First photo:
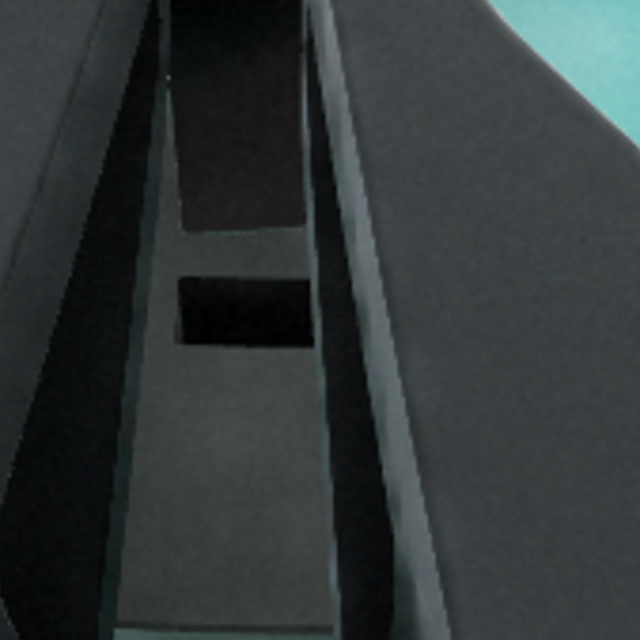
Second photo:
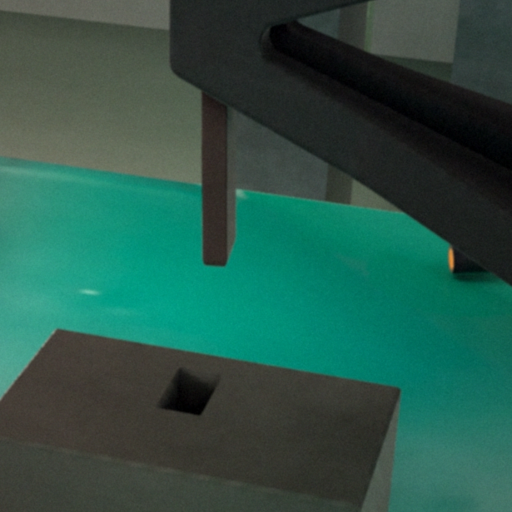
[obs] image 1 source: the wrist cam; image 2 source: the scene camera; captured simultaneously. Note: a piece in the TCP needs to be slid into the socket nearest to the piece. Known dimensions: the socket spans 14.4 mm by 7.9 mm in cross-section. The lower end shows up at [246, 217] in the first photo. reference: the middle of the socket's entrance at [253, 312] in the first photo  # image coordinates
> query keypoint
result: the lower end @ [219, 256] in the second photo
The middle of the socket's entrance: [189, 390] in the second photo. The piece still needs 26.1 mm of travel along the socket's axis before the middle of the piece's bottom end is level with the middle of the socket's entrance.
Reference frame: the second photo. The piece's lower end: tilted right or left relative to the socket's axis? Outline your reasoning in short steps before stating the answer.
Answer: Lower end at [219, 256]
20 mm back along its center line: [219, 140]
If it were straight, that would be at [224, 141]
The difference has a component of 5.6 px left
At about 6.41 px/mm, that's 5.6 / 6.41 = 0.9 mm
Its top leans asin(0.9 / 20) = 3° that way, so its lower end points right
Answer: right

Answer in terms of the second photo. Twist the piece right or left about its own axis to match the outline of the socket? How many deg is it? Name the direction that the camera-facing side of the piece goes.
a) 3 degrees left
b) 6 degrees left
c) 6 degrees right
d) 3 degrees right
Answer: b

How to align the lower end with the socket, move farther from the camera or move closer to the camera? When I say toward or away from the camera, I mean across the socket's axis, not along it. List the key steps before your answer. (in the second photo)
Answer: The second photo: lower end at [219, 256], socket at [189, 390]
The first photo: lower end at [246, 217], socket at [253, 312]
Let g be the gap along the axis, d the offset away from the second photo's camera, and s the offset to the right in the second photo
s ≈ 3.9 mm
In the second photo it looks 21.8 mm out along the axis: 0.86 g + 0.51 d = 21.8
In the first photo it looks -0.4 mm across the axis (right is positive): 0.98 d + 0.22 s = -0.4
Solving: g = 26.1 mm, d = -1.3 mm
Answer: farther

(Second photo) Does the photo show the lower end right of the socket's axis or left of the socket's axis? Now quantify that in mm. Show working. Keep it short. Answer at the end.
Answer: Lower end at [219, 256], socket at [189, 390]
Gap along the axis ≈ 26.1 mm
Pushed straight in, it lands at [212, 395]
Its miss has a component of 23.2 px right
Scale that way ≈ 5.91 px/mm
Offset = 23.2 / 5.91 = 3.9 mm
Answer: right, 3.9 mm

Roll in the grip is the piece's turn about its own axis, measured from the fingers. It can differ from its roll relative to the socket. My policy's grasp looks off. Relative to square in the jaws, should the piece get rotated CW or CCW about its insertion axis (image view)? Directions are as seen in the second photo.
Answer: CW

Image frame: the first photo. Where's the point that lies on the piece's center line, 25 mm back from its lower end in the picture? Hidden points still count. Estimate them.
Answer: [240, 35]

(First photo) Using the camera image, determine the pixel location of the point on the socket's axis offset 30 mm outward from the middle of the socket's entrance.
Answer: [249, 153]

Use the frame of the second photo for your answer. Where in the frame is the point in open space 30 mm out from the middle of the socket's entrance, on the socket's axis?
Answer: [196, 230]

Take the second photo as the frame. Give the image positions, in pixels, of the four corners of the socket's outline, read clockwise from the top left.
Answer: [179, 366], [223, 374], [200, 415], [154, 407]

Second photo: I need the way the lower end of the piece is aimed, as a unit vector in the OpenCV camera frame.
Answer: [0.02, 0.91, 0.42]

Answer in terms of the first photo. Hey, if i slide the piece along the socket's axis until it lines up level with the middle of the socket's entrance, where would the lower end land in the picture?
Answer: [250, 348]
